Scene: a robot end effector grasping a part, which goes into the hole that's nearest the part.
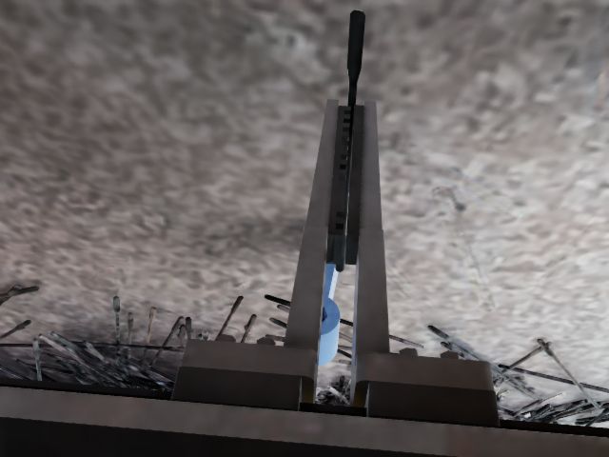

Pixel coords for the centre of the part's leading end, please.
[339, 270]
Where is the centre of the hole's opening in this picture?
[316, 314]
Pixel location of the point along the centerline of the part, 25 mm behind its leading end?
[342, 232]
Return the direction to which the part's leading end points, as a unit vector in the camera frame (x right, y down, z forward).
[0.00, 0.65, 0.76]
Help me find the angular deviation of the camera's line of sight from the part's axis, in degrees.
36
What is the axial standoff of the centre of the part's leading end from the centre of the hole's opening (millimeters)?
22
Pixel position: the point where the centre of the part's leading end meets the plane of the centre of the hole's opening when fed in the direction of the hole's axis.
[337, 296]
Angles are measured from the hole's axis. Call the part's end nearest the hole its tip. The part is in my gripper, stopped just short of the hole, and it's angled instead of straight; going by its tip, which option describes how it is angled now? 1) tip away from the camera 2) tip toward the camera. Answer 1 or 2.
2
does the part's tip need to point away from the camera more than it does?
yes
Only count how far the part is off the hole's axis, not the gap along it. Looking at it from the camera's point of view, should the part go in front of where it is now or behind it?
front
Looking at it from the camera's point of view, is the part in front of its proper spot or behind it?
behind
